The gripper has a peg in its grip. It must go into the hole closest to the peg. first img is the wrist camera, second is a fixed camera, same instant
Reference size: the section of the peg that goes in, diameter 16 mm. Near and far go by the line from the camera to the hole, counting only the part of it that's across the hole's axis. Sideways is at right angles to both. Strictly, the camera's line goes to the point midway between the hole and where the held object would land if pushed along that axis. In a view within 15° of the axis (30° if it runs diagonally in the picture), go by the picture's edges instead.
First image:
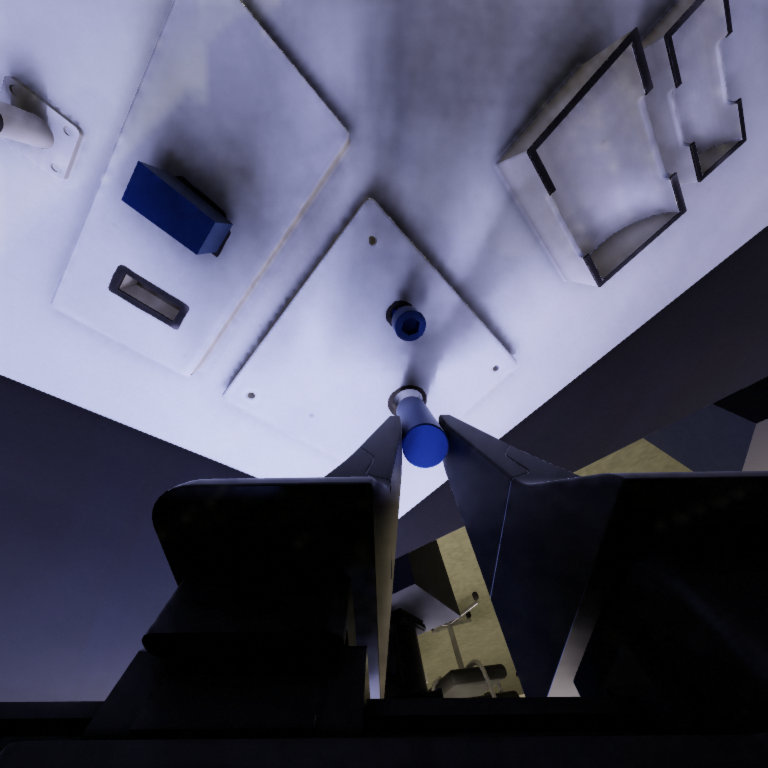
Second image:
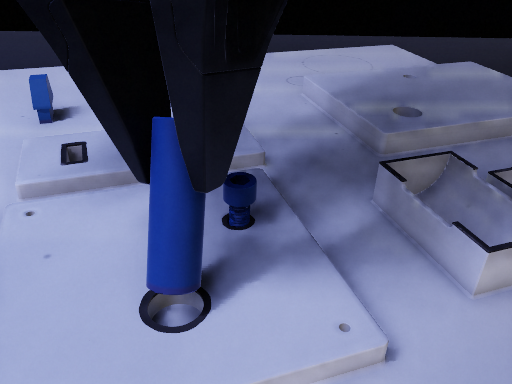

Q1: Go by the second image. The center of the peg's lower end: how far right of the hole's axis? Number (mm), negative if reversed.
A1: -0.1
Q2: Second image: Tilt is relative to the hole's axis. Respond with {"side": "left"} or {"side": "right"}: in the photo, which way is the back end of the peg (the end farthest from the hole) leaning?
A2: {"side": "right"}
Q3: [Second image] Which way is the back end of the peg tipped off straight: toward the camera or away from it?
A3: The back end is tipped away from the camera.
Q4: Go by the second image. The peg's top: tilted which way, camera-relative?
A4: Away from the camera.
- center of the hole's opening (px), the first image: [407, 402]
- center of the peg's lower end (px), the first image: [411, 411]
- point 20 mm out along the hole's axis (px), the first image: [417, 425]
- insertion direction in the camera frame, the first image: [-0.15, -0.49, 0.86]
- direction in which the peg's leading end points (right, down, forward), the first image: [0.01, -0.14, 0.99]
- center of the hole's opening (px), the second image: [175, 305]
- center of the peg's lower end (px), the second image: [173, 286]
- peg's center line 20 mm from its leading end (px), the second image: [176, 220]
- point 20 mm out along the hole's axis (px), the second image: [171, 254]
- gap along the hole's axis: 8.0 mm
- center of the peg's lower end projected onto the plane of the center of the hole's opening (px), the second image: [175, 305]
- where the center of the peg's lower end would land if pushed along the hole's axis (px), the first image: [407, 402]
